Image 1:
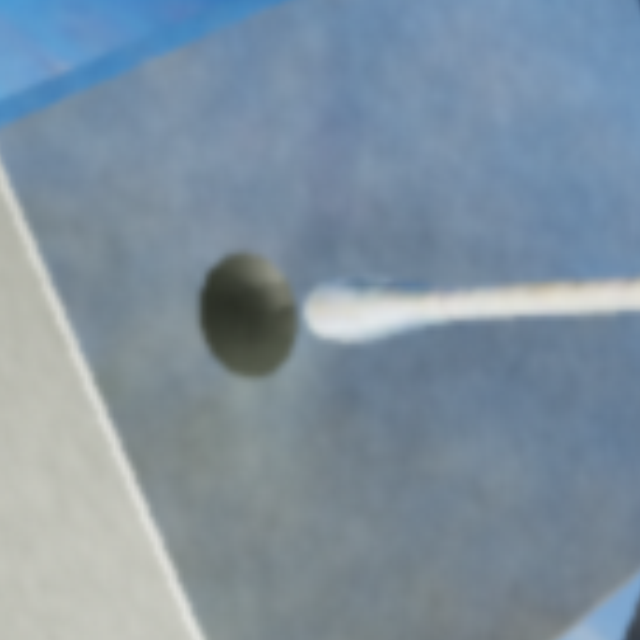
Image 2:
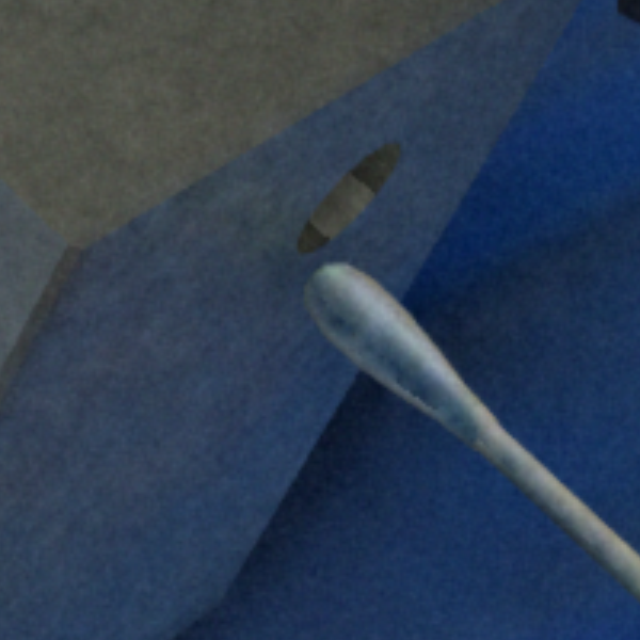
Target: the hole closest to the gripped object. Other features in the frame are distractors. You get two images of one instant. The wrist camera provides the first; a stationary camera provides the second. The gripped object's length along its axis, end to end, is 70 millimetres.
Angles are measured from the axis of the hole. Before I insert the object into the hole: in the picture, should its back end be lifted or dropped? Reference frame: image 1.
Lifted

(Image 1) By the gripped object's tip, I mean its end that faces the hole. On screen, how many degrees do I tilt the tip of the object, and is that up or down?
6°, down

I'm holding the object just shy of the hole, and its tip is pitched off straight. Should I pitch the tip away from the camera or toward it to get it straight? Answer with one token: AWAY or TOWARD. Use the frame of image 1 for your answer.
TOWARD

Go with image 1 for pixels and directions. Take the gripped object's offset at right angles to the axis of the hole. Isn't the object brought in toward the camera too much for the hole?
No

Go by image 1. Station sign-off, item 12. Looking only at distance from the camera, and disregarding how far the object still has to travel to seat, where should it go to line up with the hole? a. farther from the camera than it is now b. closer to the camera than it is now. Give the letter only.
b

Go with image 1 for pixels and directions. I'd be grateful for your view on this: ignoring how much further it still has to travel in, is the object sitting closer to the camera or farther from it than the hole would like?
farther
